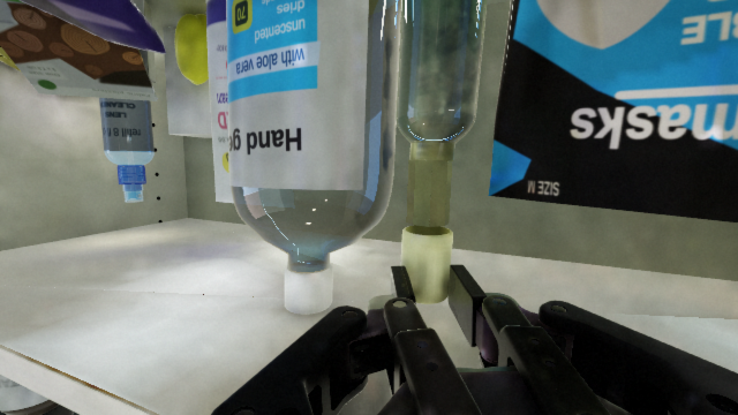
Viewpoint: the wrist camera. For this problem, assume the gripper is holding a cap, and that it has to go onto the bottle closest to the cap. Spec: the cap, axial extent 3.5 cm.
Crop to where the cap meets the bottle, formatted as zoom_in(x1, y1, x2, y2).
zoom_in(380, 200, 500, 320)
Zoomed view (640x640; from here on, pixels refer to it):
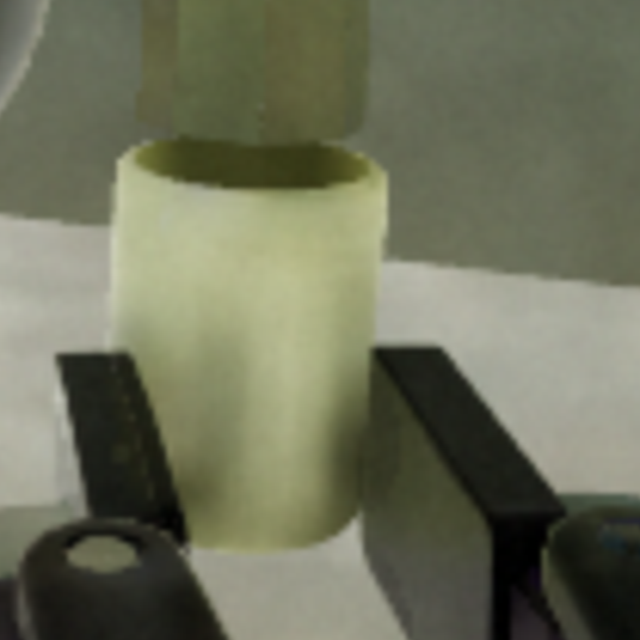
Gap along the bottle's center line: 0.35 cm
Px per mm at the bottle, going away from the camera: 1.9
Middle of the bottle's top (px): x=250, y=123

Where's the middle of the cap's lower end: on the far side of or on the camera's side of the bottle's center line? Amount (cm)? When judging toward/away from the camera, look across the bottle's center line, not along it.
Can't tell exactly from this view: probably between 0.50 cm to the camera's side and 0.90 cm to the far side. A closer look or another angle would help.
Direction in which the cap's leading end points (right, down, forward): [0.01, -0.98, -0.18]

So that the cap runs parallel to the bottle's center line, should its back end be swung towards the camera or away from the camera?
Towards
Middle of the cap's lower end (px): x=251, y=160
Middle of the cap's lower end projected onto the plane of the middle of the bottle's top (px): x=253, y=123
